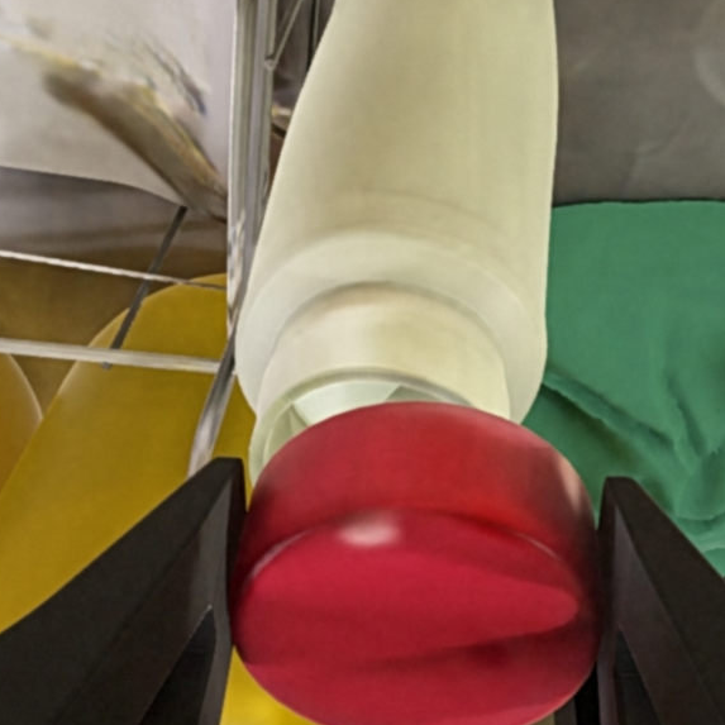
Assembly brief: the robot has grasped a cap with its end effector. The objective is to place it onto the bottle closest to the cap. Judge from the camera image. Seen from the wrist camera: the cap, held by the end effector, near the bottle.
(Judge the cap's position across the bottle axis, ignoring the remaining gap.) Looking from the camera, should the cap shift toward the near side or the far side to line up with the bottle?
Far side

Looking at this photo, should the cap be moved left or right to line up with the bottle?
It should be moved left.

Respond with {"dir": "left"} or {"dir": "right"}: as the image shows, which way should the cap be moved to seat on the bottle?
{"dir": "left"}

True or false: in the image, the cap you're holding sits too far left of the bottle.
False
